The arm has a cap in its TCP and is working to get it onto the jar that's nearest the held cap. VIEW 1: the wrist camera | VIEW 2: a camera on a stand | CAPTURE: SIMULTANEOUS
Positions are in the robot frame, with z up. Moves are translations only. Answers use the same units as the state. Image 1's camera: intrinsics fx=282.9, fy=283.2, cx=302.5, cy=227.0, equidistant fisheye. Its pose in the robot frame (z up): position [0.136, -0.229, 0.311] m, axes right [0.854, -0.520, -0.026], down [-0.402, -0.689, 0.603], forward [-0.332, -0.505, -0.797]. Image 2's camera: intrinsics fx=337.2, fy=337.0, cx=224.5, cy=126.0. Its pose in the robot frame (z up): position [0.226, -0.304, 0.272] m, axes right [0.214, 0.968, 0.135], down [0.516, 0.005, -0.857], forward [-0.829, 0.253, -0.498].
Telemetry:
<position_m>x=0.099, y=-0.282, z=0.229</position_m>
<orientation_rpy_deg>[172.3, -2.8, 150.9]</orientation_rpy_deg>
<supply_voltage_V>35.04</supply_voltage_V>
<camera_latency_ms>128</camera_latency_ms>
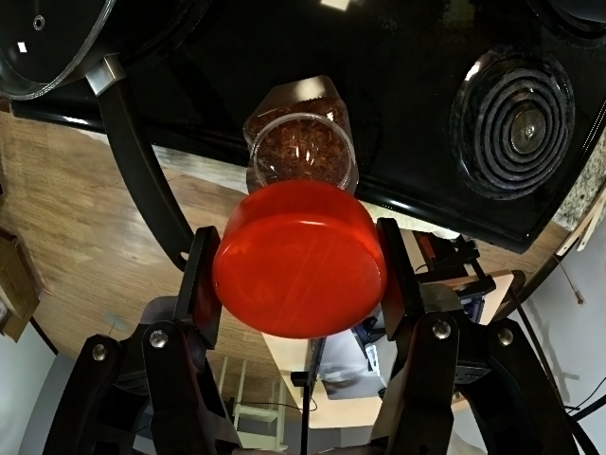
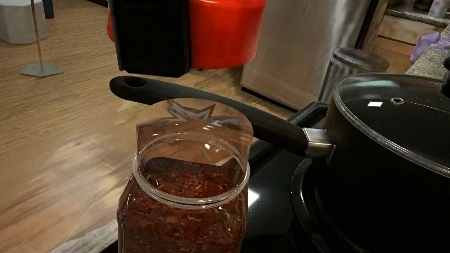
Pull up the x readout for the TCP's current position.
0.099 m

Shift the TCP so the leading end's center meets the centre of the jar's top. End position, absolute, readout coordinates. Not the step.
x=0.103, y=-0.275, z=0.194

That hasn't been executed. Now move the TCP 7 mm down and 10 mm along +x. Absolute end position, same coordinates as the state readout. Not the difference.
x=0.109, y=-0.282, z=0.222
